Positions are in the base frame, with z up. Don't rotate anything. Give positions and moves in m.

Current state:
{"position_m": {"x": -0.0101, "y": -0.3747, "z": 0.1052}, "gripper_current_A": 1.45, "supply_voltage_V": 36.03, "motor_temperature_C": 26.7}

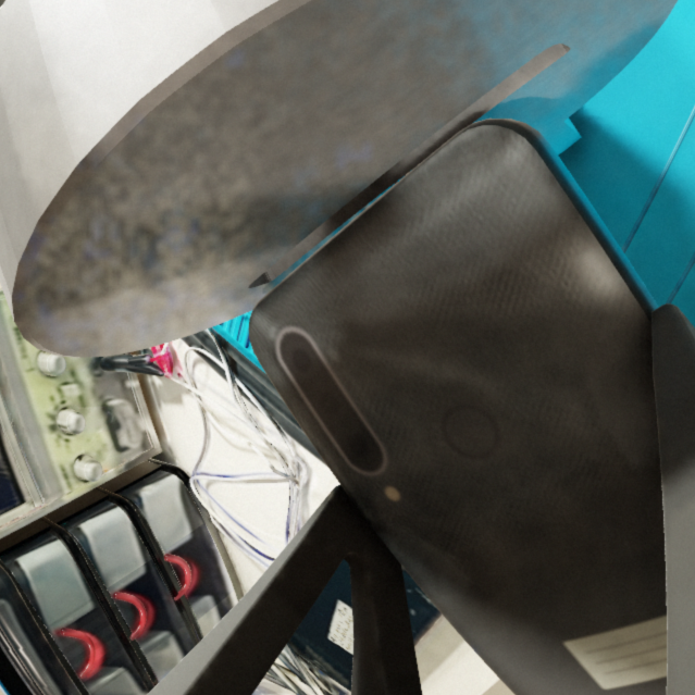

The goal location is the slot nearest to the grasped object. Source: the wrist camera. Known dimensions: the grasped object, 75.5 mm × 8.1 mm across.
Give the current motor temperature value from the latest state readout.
26.7 C
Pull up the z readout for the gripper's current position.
0.1052
